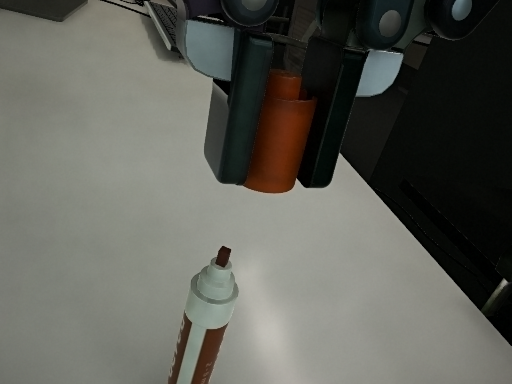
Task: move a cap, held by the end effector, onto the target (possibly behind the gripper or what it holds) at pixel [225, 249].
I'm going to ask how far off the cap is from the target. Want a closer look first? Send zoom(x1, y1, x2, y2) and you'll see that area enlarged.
zoom(90, 70, 400, 380)
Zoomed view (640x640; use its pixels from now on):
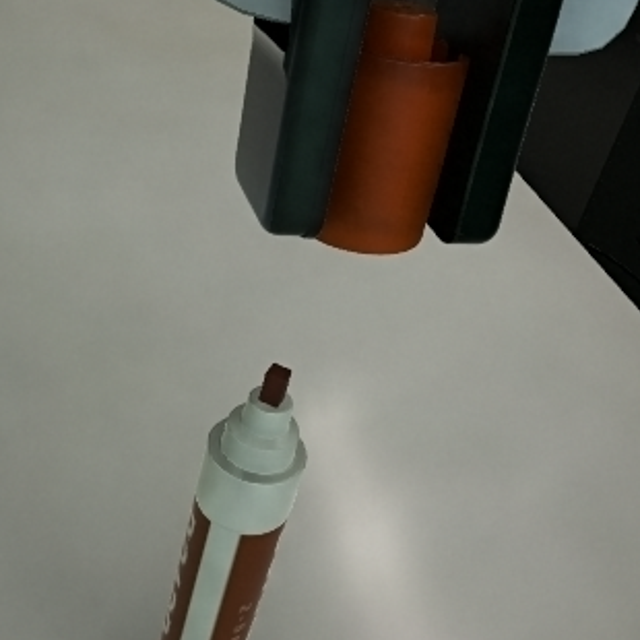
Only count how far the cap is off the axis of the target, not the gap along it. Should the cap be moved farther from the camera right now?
Yes
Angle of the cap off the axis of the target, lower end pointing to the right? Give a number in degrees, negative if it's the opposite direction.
5
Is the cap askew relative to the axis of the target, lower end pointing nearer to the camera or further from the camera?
nearer
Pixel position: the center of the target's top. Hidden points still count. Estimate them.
(279, 370)
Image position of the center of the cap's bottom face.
(357, 225)
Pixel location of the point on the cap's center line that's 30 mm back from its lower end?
(401, 7)
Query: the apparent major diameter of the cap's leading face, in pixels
132 px
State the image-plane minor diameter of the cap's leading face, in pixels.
53 px
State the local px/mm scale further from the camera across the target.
3.6
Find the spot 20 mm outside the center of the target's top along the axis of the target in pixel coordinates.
(307, 269)
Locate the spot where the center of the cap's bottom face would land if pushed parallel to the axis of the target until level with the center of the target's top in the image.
(300, 412)
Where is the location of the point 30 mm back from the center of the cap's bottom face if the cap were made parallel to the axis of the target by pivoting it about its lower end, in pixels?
(421, 14)
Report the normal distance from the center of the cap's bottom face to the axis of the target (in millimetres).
10.3 mm
